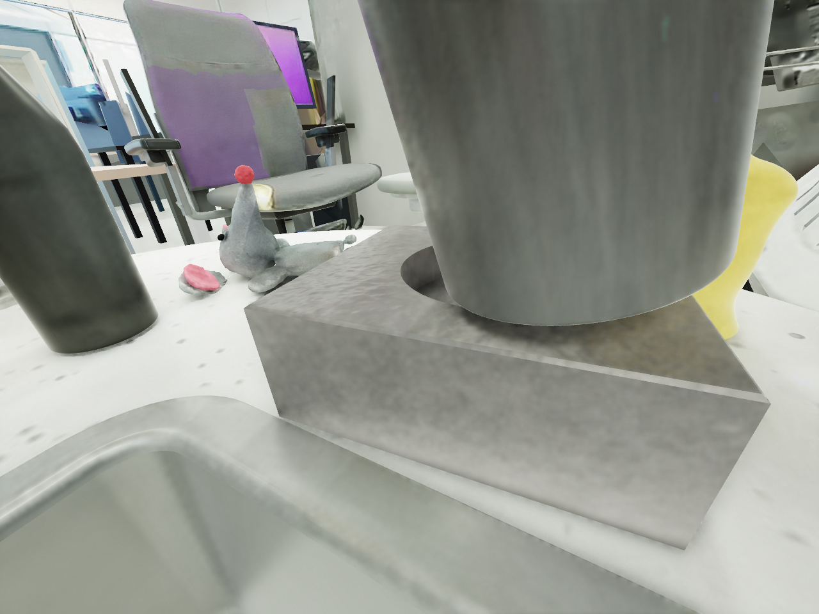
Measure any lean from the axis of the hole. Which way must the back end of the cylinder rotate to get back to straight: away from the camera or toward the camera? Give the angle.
Away from the camera, 6.5°
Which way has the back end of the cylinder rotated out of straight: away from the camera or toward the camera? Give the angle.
Toward the camera, 6.5°
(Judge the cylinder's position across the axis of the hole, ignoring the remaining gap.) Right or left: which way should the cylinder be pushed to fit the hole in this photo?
It should be pushed to the left.
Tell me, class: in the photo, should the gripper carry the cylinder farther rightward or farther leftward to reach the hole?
It should carry it farther leftward.
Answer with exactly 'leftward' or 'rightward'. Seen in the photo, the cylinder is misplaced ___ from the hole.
rightward
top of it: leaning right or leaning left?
left
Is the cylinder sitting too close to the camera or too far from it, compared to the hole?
Too close
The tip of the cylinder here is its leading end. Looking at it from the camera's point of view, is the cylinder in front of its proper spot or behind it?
front
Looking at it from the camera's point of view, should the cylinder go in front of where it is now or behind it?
behind
